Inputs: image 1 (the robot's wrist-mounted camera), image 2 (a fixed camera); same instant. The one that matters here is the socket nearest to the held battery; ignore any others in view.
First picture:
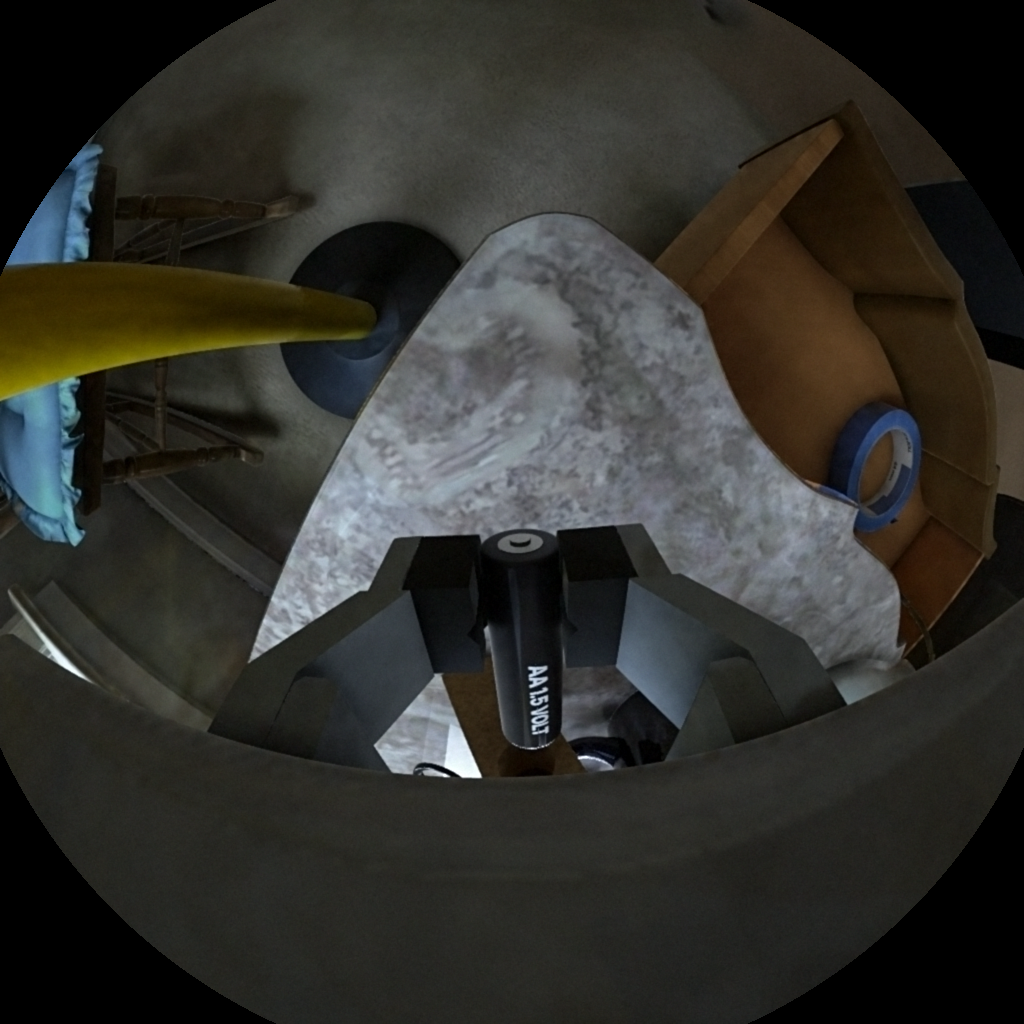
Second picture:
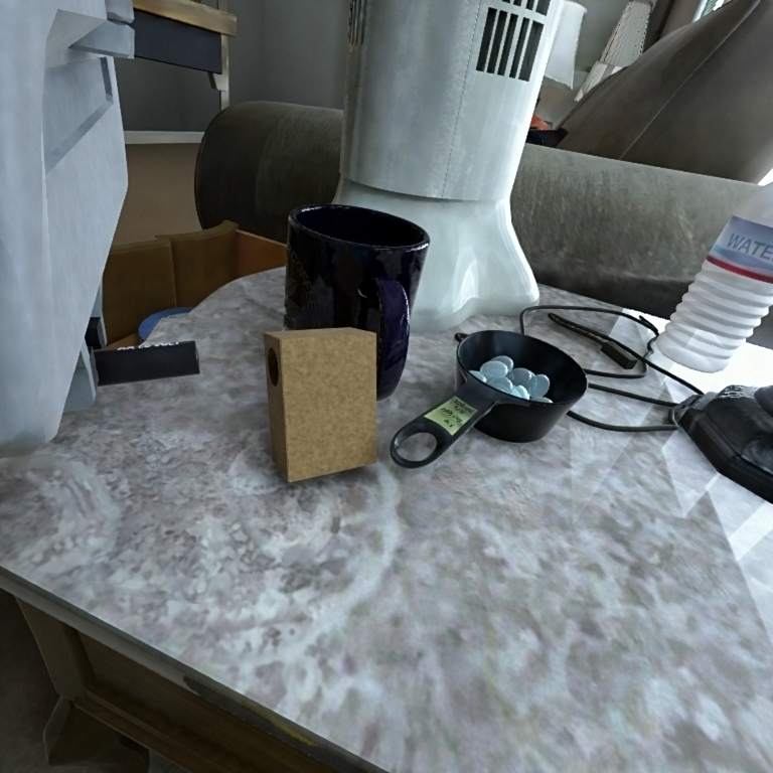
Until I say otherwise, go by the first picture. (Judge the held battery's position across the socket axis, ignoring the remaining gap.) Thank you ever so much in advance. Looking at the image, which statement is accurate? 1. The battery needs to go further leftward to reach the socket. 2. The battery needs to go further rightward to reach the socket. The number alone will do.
1

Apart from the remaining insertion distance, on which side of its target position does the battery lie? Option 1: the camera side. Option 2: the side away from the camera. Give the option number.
1

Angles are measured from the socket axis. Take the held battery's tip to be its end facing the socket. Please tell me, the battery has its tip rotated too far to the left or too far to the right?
Too far to the left.

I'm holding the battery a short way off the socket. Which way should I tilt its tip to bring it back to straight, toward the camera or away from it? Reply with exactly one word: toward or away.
away

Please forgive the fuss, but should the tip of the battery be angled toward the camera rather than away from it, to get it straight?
No
